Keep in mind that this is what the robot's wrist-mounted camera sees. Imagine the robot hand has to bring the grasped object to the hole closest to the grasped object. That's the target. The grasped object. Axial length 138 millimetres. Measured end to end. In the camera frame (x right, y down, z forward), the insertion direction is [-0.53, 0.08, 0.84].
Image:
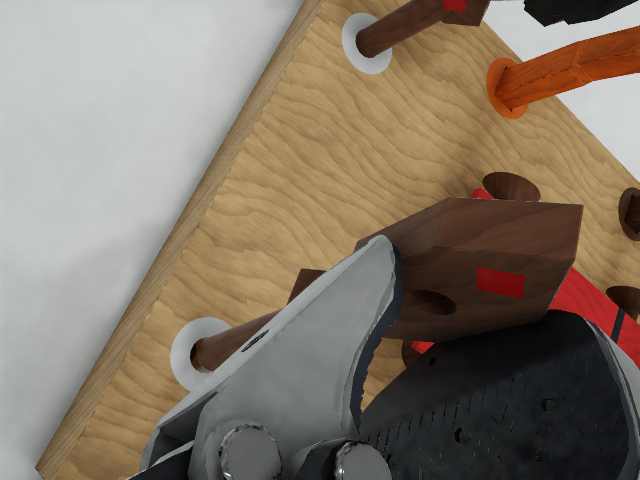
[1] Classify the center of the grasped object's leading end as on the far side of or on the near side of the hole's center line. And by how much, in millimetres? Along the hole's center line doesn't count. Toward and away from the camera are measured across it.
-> 0.4 mm to the far side

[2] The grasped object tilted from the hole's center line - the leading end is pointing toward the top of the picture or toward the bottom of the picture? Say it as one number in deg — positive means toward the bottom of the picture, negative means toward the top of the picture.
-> 10.8

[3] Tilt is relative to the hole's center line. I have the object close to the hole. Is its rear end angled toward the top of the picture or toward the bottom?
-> Top

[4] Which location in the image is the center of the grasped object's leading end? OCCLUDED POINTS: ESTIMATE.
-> (210, 355)

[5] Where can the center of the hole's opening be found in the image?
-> (207, 355)

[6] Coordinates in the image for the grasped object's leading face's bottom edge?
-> (208, 370)

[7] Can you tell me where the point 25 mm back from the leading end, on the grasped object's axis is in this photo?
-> (243, 344)

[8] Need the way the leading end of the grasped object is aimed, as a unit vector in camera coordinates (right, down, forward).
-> [-0.52, 0.27, 0.81]

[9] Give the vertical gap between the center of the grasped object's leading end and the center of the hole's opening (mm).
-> 1.8

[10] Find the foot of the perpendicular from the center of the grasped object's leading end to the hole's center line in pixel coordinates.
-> (209, 355)

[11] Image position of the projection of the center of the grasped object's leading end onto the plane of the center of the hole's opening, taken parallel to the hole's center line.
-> (208, 355)

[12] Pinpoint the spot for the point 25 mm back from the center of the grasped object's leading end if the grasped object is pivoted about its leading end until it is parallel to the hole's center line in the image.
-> (244, 361)
